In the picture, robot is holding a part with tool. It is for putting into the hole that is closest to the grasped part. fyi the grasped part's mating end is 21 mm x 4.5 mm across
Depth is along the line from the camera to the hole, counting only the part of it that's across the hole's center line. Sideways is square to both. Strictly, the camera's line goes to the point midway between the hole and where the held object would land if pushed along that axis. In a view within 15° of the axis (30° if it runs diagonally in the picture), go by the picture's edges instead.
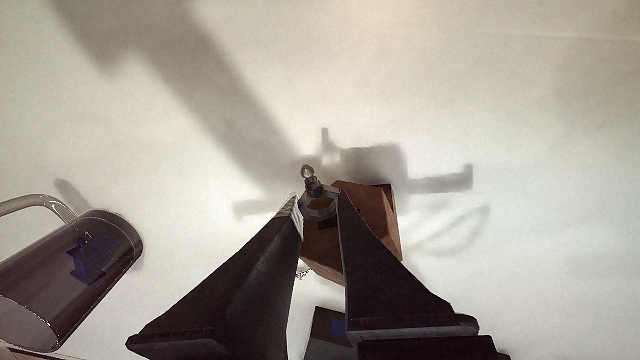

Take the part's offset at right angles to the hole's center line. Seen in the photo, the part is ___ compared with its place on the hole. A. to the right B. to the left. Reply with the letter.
B
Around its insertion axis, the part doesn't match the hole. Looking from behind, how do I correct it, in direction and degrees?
Clockwise by 14°
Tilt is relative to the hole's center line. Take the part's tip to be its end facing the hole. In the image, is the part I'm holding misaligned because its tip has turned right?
No
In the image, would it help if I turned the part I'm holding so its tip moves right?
Yes
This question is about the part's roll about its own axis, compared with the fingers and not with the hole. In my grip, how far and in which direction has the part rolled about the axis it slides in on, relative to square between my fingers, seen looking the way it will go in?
13° counterclockwise
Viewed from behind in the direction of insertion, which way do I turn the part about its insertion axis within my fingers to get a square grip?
Clockwise
